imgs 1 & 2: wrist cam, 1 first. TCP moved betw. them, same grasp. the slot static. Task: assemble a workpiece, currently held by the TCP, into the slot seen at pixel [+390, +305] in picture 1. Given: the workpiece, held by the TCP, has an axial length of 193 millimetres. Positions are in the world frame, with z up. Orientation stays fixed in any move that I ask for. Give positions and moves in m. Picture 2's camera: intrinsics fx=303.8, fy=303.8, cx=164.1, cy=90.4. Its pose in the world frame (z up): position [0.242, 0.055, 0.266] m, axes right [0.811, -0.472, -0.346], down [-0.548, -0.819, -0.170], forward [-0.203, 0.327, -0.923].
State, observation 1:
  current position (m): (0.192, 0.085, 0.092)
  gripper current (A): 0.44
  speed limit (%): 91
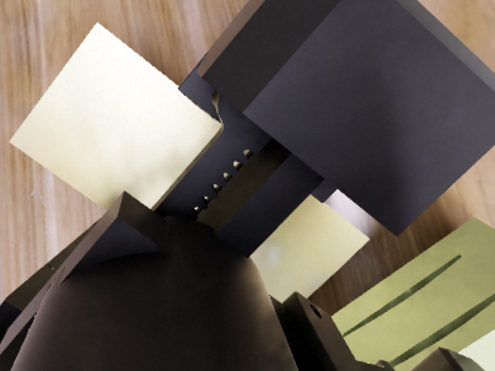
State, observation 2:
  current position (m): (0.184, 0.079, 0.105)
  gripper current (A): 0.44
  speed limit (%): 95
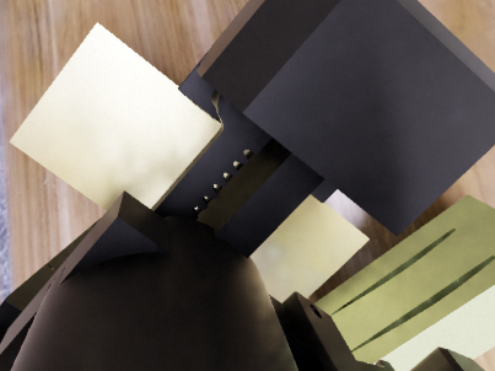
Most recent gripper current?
0.44 A
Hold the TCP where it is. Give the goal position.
(0.184, 0.079, 0.105)
